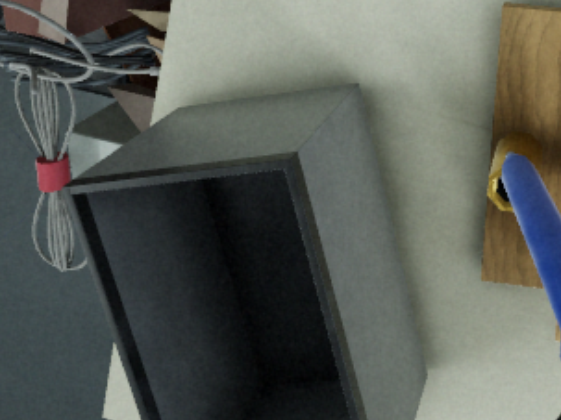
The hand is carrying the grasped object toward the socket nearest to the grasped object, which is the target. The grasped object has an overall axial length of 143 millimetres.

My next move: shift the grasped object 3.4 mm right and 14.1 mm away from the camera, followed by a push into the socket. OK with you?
Not yet. Swing the grasped object's rear end 13.8° left and 8.1° away from the camera, pivoting on its leading end. Then make that move, and slide it straight in.
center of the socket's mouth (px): (513, 189)
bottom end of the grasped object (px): (509, 154)
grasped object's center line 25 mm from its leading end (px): (523, 185)
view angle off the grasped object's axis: 22.6°
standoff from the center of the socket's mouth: 3.9 mm
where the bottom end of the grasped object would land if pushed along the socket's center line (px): (510, 149)
